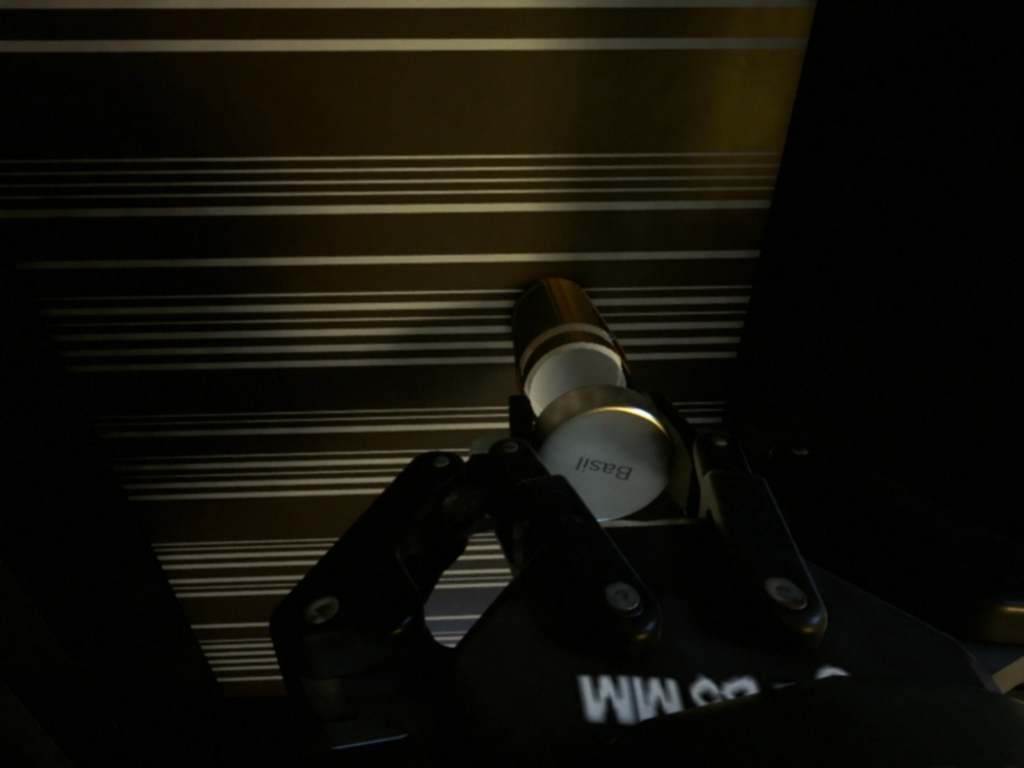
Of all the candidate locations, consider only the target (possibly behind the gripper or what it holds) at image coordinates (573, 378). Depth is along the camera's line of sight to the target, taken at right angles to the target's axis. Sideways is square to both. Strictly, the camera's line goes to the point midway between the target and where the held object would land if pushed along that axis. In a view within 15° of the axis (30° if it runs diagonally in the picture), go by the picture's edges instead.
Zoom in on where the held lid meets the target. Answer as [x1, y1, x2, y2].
[460, 260, 740, 540]
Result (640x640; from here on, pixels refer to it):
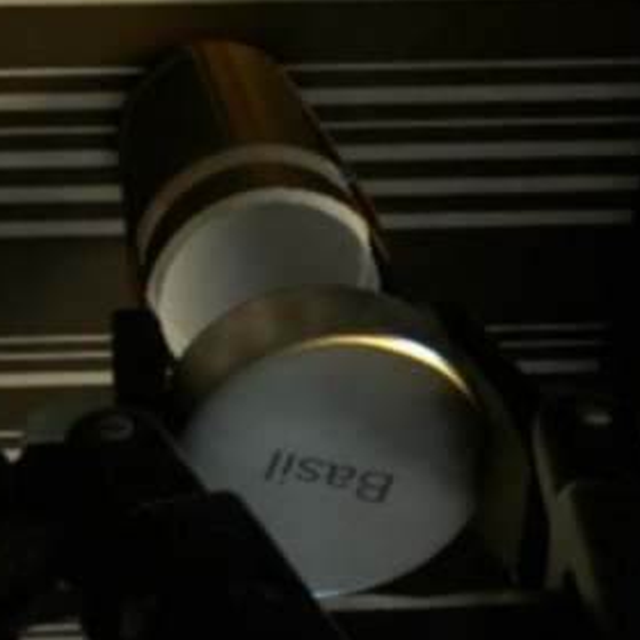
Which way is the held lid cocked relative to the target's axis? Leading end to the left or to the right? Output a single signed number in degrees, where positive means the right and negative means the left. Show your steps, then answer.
Leading end at (309, 417)
10 mm back along its center line: (323, 459)
If it were straight, that would be at (323, 458)
The difference has a component of 0.8 px to the left
At about 7.41 px/mm, that's 0.8 / 7.41 = 0.1 mm
Its tail end leans asin(0.1 / 10) = 1° that way, so its leading end points to the right
So: 1
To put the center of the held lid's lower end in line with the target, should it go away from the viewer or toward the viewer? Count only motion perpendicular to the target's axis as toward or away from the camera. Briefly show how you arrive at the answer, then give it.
Leading end at (309, 417), target at (258, 271)
Gap along the axis ≈ 33.4 mm
Pushed straight on, it lands at (271, 309)
Its miss has a component of 40.0 px away from the viewer
Scale that way ≈ 5.13 px/mm
Offset = 40.0 / 5.13 = 7.8 mm
So: Toward
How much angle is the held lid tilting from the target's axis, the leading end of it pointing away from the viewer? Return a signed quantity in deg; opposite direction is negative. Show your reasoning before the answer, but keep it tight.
Leading end at (309, 417)
10 mm back along its center line: (323, 459)
If it were straight, that would be at (323, 458)
The difference has a component of 1.1 px away from the viewer
At about 5.93 px/mm, that's 1.1 / 5.93 = 0.2 mm
Its tail end leans asin(0.2 / 10) = 1° that way, so its leading end points toward the viewer
So: -1
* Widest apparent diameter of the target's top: 252 px
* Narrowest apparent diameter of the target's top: 222 px
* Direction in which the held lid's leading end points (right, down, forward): [-0.03, -0.46, 0.89]
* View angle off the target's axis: 27°
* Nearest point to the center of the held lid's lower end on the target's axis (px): (294, 374)
